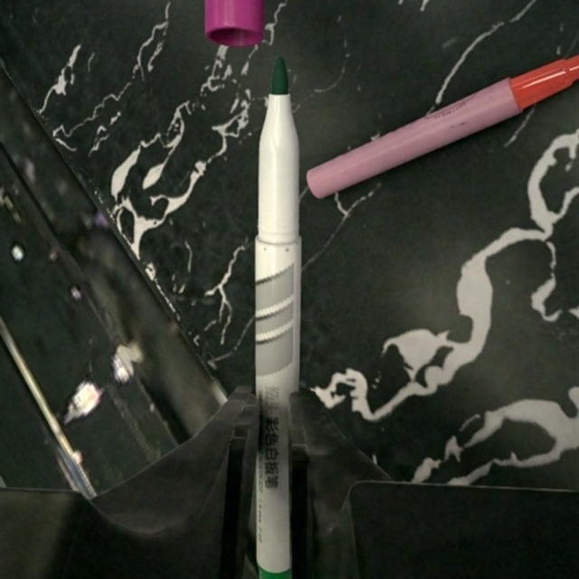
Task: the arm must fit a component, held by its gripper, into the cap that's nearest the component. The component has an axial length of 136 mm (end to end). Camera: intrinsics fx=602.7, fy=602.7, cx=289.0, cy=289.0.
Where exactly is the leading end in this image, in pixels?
(279, 56)
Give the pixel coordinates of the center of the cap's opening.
(234, 37)
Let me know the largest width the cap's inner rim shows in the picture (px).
50 px
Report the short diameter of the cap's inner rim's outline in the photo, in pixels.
17 px
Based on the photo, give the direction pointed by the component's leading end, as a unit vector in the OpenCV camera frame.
[0.01, -0.92, -0.39]
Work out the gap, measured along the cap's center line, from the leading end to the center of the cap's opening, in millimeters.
2.1 mm
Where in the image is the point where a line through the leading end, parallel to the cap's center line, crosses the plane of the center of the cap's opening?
(280, 45)
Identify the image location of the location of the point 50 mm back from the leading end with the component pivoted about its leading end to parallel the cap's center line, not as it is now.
(275, 317)
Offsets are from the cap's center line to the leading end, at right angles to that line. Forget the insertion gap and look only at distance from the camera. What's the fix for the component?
Move it toward the camera.
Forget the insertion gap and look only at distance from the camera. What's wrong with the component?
Too far from the camera.
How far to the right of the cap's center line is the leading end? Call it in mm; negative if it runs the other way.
8.5
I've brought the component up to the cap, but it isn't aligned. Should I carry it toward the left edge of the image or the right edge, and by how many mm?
The left edge, 8.5 mm
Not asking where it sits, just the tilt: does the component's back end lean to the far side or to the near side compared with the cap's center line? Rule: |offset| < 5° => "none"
Far side
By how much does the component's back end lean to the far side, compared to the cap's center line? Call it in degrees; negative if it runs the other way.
19
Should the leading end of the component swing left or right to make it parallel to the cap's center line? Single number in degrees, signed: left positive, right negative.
-1
